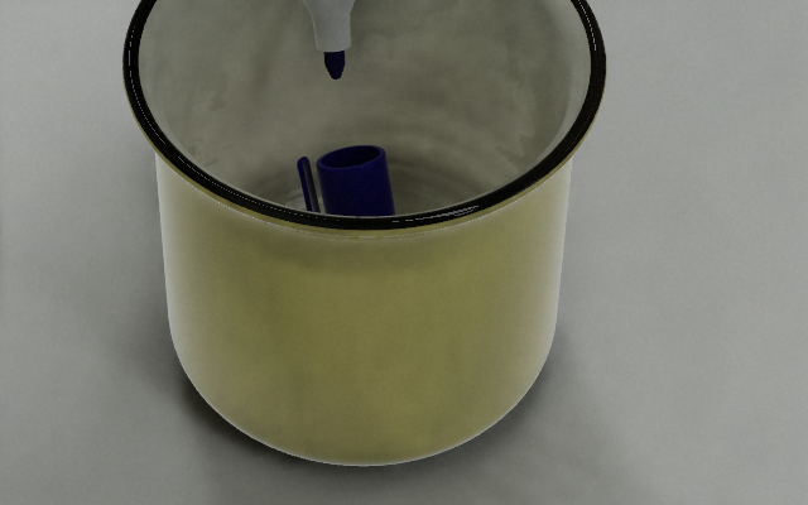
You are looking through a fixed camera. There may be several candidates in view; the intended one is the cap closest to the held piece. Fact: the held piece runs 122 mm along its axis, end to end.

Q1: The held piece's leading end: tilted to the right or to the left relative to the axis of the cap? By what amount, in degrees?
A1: left, 5.2°
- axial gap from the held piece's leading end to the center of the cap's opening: 19 mm
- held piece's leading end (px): x=336, y=79
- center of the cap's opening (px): x=350, y=157
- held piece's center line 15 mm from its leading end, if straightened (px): x=324, y=12
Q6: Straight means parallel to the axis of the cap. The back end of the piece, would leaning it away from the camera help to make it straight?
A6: Yes
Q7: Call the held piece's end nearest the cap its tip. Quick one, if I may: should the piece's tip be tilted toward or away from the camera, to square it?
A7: Toward
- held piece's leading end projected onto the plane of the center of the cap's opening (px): x=351, y=164
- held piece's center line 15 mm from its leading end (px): x=330, y=12
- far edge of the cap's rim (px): x=348, y=147
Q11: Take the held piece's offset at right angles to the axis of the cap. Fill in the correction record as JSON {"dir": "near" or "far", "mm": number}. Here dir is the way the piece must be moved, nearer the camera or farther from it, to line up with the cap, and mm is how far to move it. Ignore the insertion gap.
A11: {"dir": "far", "mm": 5}
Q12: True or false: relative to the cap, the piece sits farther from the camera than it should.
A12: False
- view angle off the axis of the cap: 71.9°
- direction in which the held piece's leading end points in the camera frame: [0.06, 0.91, 0.42]
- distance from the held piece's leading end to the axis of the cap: 5 mm
